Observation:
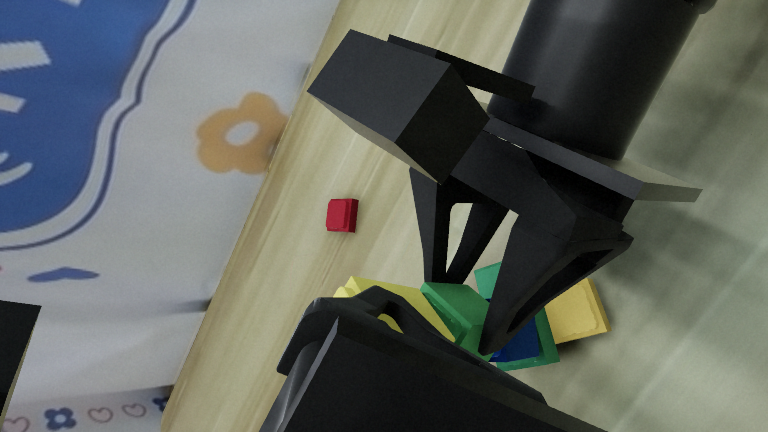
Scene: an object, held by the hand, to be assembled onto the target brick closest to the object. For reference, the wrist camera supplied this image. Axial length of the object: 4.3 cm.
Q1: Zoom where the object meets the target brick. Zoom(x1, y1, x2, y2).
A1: zoom(350, 250, 520, 420)
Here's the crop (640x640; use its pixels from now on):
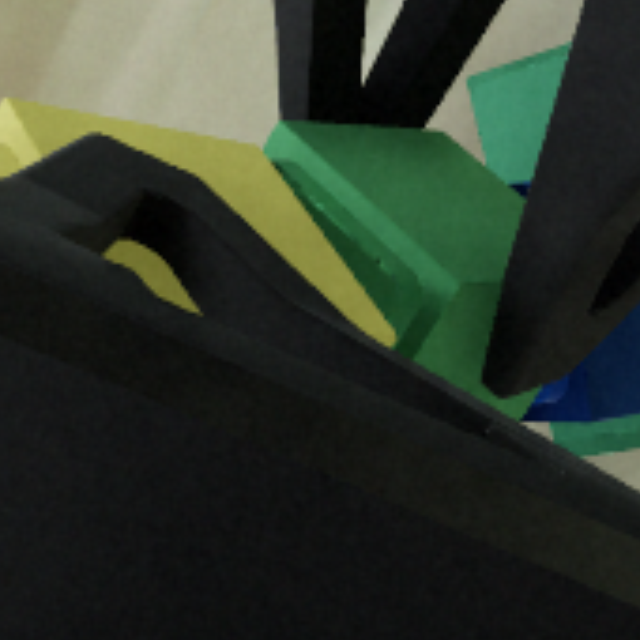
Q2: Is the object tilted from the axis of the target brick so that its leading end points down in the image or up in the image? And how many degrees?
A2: down, 7°
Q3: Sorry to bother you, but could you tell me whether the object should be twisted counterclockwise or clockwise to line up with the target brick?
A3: Counterclockwise
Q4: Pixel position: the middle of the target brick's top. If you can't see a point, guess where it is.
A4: [276, 305]
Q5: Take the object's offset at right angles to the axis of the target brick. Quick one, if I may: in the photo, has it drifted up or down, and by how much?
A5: Down, 3 mm
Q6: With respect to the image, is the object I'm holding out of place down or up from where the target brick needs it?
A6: down
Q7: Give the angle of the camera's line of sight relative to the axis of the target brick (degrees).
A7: 38°
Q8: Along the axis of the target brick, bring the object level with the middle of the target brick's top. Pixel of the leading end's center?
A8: [274, 335]
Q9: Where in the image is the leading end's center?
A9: [255, 336]
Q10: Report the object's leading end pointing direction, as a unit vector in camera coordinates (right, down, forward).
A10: [0.76, 0.24, 0.60]
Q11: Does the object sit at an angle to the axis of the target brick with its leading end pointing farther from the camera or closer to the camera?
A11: closer
